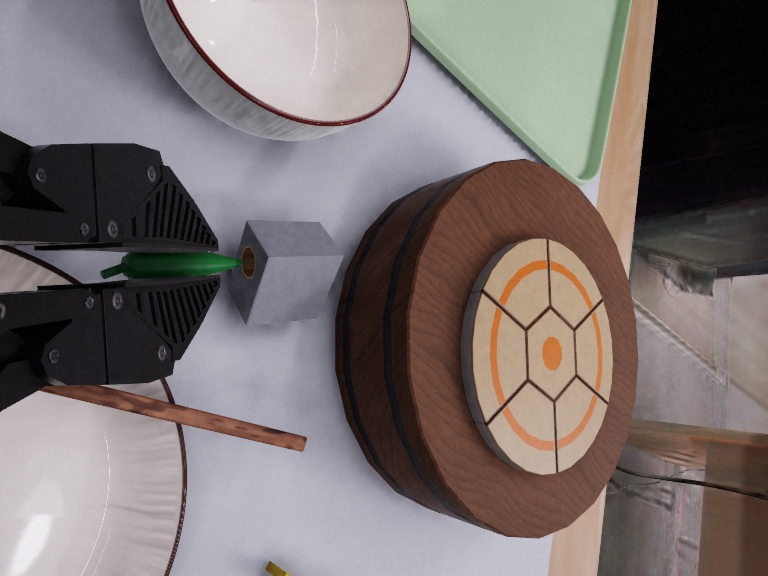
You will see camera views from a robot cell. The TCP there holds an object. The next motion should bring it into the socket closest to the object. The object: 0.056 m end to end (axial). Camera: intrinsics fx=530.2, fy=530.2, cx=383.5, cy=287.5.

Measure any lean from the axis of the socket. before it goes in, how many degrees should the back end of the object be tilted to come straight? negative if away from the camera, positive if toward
-8.5°

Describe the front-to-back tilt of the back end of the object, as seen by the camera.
Leaning toward the camera
